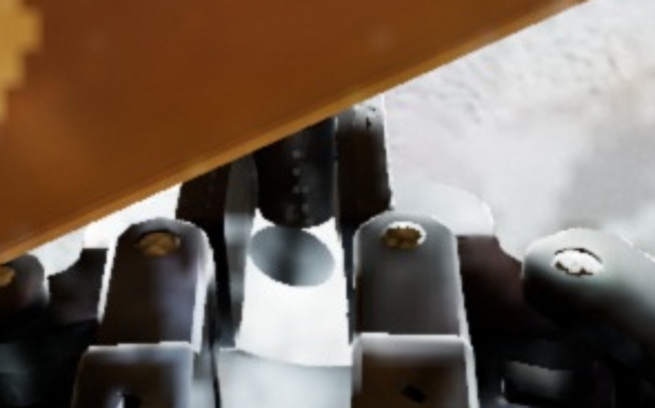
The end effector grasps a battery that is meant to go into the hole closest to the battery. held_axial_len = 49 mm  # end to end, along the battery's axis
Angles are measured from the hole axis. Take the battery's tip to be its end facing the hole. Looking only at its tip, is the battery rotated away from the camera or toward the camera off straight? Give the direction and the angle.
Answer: Toward the camera, 3°
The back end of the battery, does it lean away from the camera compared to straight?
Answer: Yes
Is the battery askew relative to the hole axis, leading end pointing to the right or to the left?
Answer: right
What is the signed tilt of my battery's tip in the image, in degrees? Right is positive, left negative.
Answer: 15°
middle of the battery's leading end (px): (298, 214)
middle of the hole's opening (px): (291, 255)
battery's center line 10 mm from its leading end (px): (294, 157)
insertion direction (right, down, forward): [-0.16, 0.87, 0.47]
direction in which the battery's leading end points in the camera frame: [0.08, 0.92, 0.39]
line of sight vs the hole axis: 54°
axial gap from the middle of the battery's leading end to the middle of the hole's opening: 8 mm
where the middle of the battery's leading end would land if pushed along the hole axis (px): (288, 254)
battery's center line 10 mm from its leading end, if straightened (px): (311, 160)
